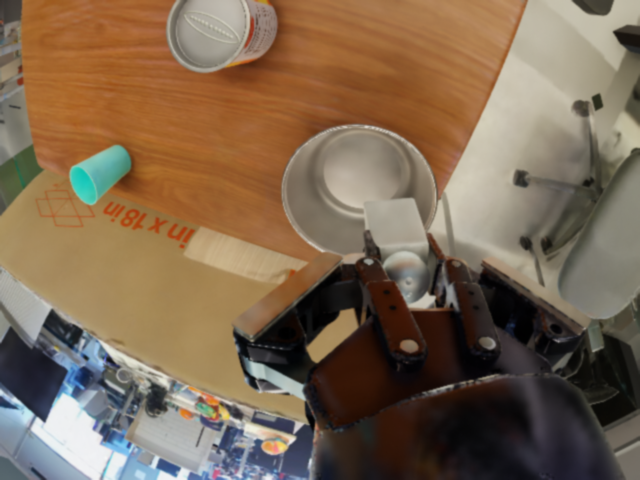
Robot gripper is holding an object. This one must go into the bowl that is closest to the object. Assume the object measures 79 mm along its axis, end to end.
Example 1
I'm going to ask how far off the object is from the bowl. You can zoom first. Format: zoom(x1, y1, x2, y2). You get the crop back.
zoom(190, 70, 560, 440)
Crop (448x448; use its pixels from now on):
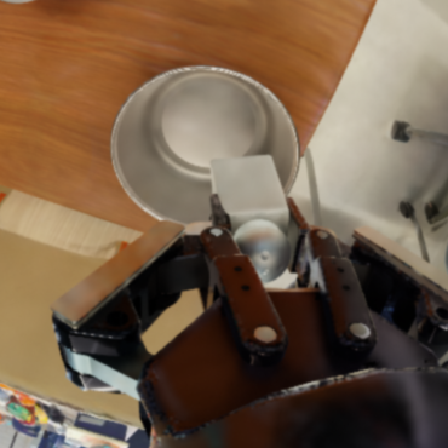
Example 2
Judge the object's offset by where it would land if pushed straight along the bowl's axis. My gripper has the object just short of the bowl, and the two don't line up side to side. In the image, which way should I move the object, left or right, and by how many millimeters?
Left, 24.0 mm
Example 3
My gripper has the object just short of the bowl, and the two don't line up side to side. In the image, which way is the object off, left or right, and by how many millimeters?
Right, 24.0 mm
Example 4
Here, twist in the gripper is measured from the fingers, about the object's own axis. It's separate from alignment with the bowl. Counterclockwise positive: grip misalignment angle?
+8°
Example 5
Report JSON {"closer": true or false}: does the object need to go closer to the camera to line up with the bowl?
{"closer": true}
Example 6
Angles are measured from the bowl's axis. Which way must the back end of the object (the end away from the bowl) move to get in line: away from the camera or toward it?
Away from the camera
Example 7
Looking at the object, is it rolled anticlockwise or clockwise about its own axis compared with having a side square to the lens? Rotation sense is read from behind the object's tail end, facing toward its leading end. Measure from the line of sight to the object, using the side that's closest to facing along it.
Clockwise
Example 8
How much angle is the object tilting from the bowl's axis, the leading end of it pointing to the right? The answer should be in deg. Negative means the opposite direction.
-6
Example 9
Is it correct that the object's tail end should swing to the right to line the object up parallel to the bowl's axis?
No
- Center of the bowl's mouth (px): (203,160)
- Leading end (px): (241,184)
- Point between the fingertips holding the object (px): (250,212)
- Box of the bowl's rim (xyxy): [113, 70, 296, 230]
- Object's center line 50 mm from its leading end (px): (254,231)
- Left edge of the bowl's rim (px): (113,155)
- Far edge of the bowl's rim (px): (200,230)
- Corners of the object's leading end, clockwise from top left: (209,158), (271,153), (271,208), (213,213)
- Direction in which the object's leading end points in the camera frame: [0.09, -0.49, 0.87]
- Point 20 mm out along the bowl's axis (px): (200,178)
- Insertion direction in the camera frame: [0.19, -0.61, 0.77]
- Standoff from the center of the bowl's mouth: 14.9 mm
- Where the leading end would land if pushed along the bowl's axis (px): (241,170)
